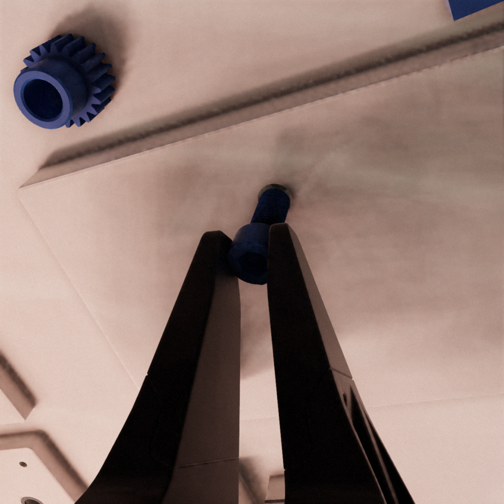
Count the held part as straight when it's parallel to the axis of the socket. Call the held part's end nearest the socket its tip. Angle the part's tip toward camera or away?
away
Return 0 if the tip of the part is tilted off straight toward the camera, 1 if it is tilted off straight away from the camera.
0
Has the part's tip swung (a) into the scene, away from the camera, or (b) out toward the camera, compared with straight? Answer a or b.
b
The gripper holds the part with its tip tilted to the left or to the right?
The tip is tilted to the right.
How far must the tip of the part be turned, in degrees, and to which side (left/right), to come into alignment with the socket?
1.5 degrees, left
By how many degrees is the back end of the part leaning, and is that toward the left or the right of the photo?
1.5°, toward the left.
